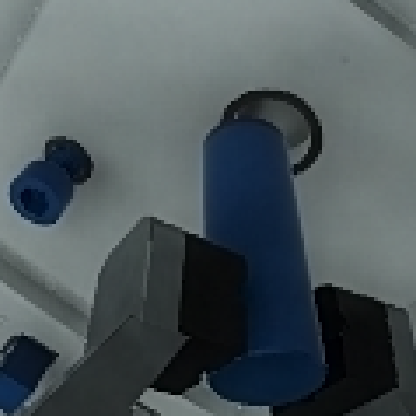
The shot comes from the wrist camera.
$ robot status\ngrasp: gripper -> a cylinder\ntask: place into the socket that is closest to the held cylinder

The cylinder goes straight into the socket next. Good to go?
No. Swing the cylinder's tail end 15° to the left and 6° nearer to the camera, pivoting on its leading end. Move the cylinder 4 mm to the right and 4 mm further from the camera. Then slide it straight in.

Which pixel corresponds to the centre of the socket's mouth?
(270, 135)

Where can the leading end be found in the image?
(245, 148)

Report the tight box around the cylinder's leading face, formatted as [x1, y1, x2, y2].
[202, 115, 287, 179]

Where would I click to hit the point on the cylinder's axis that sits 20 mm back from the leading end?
(251, 226)

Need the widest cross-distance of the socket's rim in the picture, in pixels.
82

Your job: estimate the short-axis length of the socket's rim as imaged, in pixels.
69

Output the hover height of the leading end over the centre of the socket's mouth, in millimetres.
14

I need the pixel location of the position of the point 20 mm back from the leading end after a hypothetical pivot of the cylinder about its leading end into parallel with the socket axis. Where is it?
(222, 209)
